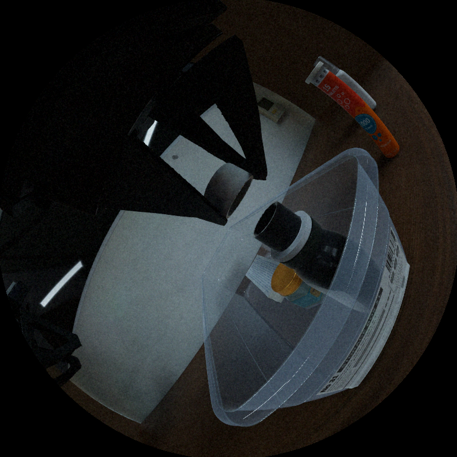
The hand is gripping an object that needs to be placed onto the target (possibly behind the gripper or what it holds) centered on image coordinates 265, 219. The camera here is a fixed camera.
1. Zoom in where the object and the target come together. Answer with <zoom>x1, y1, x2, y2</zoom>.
<zoom>190, 170, 290, 270</zoom>
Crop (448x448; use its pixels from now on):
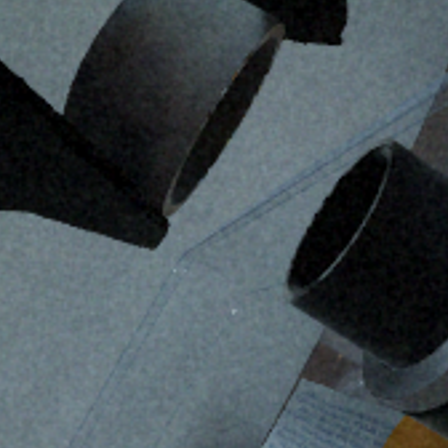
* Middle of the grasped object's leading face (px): (225, 121)
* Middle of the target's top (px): (337, 219)
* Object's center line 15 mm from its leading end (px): (130, 64)
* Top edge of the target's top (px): (390, 136)
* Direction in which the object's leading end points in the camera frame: [0.84, 0.54, -0.10]
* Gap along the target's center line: 16 mm
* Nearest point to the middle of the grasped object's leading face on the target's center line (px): (220, 143)
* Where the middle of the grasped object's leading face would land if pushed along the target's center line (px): (325, 185)
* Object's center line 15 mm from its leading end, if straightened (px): (127, 61)
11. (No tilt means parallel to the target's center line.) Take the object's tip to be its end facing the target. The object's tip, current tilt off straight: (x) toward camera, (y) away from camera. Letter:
x
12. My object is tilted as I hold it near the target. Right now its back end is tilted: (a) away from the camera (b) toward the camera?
a
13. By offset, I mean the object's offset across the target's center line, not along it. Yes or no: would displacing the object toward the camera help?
Yes
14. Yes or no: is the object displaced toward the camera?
No
